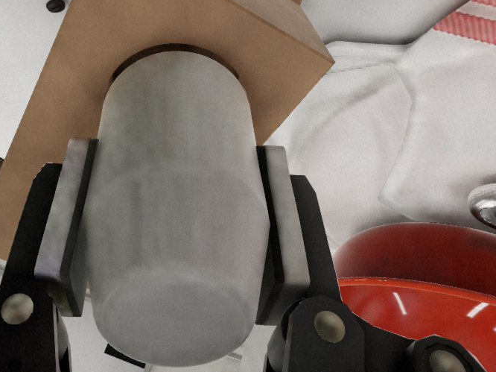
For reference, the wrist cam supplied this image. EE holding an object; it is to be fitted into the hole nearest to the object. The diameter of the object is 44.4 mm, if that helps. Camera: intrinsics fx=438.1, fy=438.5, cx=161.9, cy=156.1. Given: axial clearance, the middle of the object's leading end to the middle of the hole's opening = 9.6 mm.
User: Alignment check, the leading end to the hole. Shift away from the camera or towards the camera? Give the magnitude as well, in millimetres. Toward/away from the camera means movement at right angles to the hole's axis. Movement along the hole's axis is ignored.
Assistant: Away, 2.6 mm
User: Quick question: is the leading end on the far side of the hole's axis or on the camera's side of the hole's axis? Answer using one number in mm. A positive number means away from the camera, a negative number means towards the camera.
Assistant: -2.6
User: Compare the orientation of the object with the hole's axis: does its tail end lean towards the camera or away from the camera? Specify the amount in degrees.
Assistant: Towards, 5°
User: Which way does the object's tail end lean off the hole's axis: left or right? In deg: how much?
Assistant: 0°
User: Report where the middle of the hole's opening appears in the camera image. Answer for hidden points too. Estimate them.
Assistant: (174, 111)
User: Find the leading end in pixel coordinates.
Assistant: (175, 121)
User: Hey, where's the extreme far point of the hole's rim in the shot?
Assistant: (174, 167)
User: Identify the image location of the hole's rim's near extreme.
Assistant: (175, 43)
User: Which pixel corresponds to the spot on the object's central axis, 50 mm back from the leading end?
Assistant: (174, 238)
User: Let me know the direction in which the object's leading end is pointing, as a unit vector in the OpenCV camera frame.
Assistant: [0.03, -0.55, 0.83]
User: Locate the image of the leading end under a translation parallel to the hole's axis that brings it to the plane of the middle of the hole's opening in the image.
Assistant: (176, 104)
